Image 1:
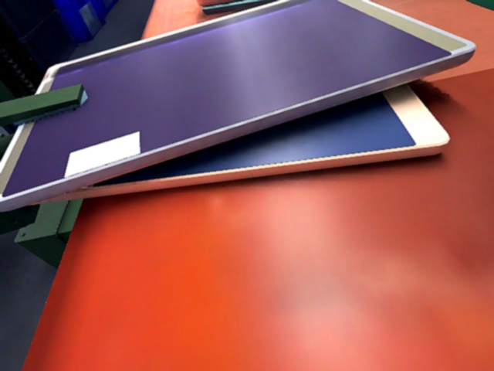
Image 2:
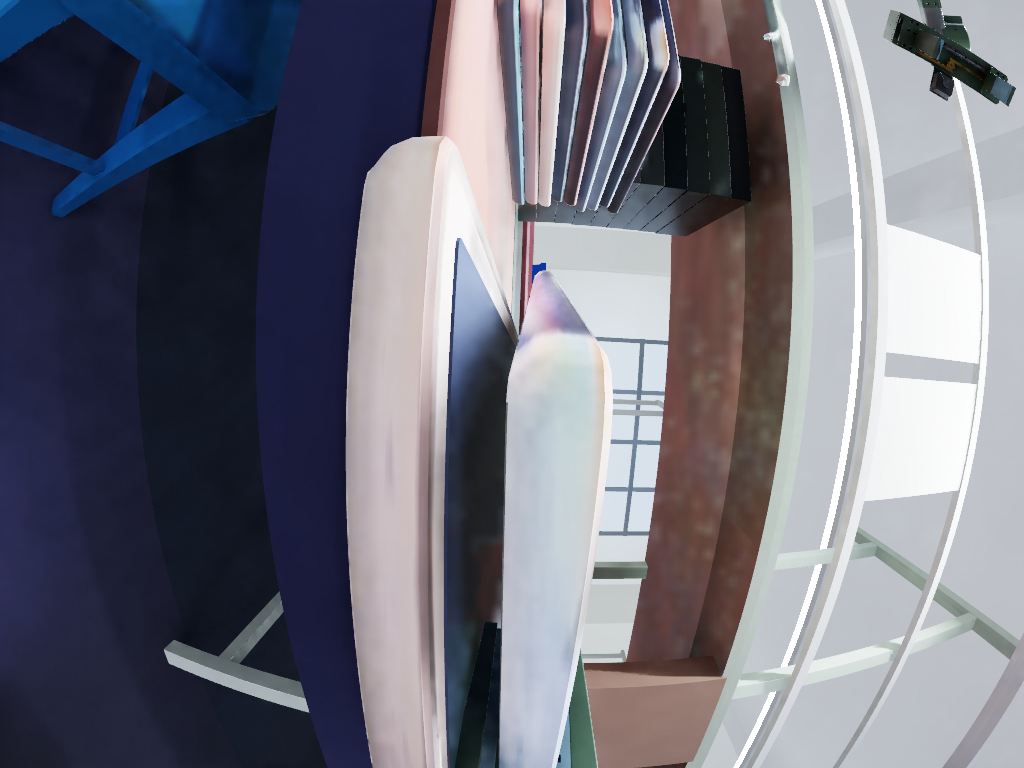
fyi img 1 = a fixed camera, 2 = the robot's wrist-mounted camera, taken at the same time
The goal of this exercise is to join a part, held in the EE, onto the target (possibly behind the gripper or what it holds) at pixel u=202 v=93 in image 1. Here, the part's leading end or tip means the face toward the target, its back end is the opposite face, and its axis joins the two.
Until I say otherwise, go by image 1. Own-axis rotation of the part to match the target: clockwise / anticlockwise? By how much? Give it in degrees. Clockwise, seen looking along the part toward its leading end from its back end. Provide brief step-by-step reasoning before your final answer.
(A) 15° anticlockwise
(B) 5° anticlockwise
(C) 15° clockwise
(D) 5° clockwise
Across its leading end, its midline runs from [37, 127] to [381, 23]
Matched to the target, that would run from [54, 101] to [406, 39]
So it's rolled about 15° anticlockwise
=> C

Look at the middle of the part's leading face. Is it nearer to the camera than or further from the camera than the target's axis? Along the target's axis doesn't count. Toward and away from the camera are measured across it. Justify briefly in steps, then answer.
Image 1: leading end at [217, 72], target at [202, 93]
Image 2: leading end at [523, 481], target at [500, 512]
Let g be the gap along the axis, d the offset away from image 1's camera, and s the offset to the right in image 1
s ≈ 16.3 mm
In image 1 it looks 12.1 mm out along the axis: 0.89 g + 0.46 d - 0.02 s = 12.1
In image 2 it looks -15.2 mm across the axis (down is positive): -0.88 d - 0.47 s = -15.2
Solving: g = 9.5 mm, d = 8.6 mm
=> Further

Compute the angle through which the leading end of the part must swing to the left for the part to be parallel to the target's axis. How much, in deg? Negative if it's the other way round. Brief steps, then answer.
Leading end at [217, 72]
10 mm back along its center line: [214, 60]
If it were straight, that would be at [214, 60]
The difference has a component of 0.1 px to the left
At about 1.29 px/mm, that's 0.1 / 1.29 = 0.1 mm
Its back end leans asin(0.1 / 10) = 1° that way, so its leading end points to the right
=> 1

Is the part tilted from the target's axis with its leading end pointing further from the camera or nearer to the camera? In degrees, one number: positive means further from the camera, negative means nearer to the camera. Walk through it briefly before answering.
Leading end at [217, 72]
10 mm back along its center line: [214, 60]
If it were straight, that would be at [214, 60]
The difference has a component of 0.0 px further from the camera
At about 0.54 px/mm, that's 0.0 / 0.54 = 0.0 mm
Its back end leans asin(0.0 / 10) = 0° that way
=> 0

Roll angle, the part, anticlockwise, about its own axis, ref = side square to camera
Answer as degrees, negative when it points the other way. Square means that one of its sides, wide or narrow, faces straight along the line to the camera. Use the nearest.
6

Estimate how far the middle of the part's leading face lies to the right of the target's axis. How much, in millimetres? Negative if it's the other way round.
16.3

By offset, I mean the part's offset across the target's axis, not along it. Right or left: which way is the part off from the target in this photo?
It's off to the right.
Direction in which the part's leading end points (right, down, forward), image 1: [0.16, 0.66, 0.74]
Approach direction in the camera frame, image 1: [0.16, 0.66, 0.74]
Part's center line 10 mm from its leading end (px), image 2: [545, 482]
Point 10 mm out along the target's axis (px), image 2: [523, 513]
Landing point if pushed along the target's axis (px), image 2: [503, 480]
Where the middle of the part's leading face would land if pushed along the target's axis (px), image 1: [220, 83]
